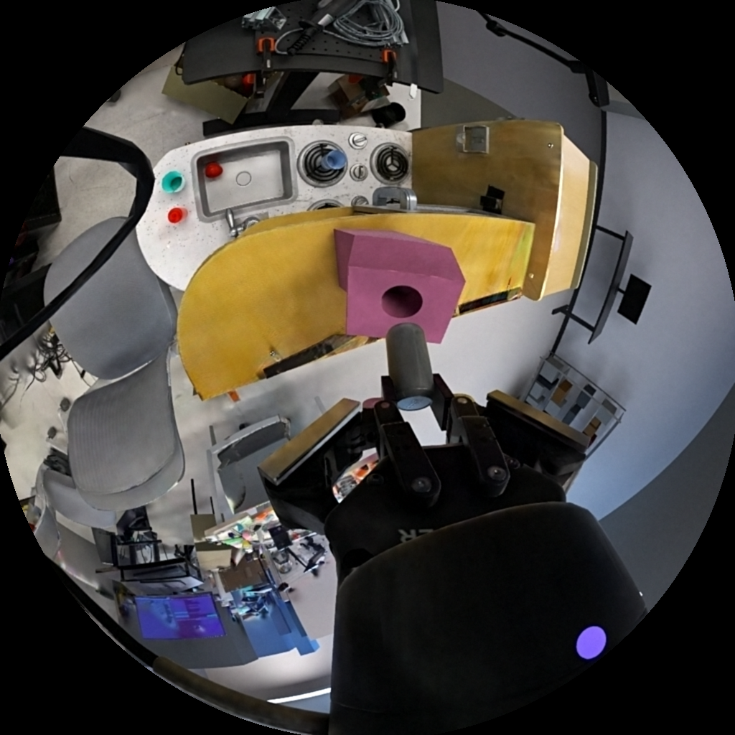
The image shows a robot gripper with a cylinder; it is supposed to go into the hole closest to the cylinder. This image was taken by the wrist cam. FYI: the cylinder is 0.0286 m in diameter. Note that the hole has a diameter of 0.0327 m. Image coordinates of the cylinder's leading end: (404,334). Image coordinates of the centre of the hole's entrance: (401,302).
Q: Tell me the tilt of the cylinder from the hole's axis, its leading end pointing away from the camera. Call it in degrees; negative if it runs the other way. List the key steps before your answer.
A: If it were straight, the cylinder would be seen about 46° from end-on
It's seen about 52° from end-on
Its rear end leans 52 - 46 = 6° farther from the camera, so its leading end points closer to the camera
Answer: -6
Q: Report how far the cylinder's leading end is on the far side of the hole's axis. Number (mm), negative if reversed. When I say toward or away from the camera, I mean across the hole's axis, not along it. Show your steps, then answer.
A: Leading end at (404,334), hole at (401,302)
Gap along the axis ≈ 27.2 mm
Pushed straight in, it lands at (403,310)
Its miss has a component of 7.8 px farther from the camera
Scale that way ≈ 0.98 px/mm
Offset = 7.8 / 0.98 = 8.0 mm
Answer: +8.0
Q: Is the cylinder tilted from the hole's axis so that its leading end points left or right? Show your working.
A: Leading end at (404,334)
50 mm back along its center line: (413,397)
If it were straight, that would be at (407,394)
The difference has a component of 5.5 px right
At about 1.63 px/mm, that's 5.5 / 1.63 = 3.4 mm
Its rear end leans asin(3.4 / 50) = 4° that way, so its leading end points left
Answer: left
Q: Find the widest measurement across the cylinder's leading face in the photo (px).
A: 38 px
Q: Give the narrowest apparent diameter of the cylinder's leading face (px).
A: 24 px
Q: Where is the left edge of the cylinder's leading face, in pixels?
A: (385,336)
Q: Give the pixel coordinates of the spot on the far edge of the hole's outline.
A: (402,318)
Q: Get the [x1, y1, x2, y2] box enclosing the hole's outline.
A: [380, 285, 422, 318]
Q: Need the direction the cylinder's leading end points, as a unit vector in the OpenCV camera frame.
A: [-0.03, -0.85, 0.52]
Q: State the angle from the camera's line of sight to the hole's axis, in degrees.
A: 39 deg
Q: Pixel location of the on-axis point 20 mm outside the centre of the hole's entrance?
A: (402,319)
